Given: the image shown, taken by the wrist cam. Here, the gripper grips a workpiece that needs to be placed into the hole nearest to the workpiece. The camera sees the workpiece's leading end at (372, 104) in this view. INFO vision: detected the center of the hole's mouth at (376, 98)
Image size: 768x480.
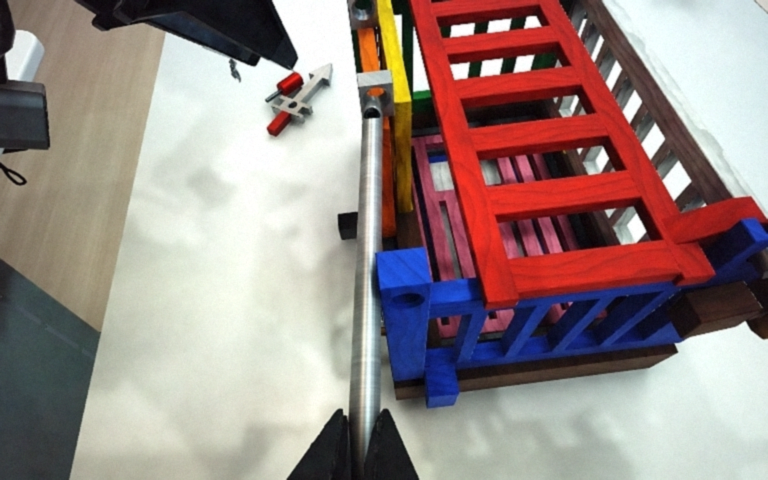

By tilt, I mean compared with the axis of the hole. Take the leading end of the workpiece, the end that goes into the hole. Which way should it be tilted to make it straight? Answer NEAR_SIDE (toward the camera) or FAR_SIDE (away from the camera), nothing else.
NEAR_SIDE

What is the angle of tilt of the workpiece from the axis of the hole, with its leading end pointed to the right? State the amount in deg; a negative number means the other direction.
6.1

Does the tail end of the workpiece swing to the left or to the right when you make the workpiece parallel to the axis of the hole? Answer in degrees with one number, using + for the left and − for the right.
-6.1

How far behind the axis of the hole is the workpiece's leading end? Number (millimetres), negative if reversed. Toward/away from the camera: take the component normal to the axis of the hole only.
1.5

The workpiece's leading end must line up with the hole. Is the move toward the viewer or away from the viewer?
Toward
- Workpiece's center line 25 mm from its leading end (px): (371, 148)
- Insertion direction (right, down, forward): [-0.11, -0.85, 0.52]
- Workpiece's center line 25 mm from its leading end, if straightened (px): (379, 149)
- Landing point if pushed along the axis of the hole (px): (372, 102)
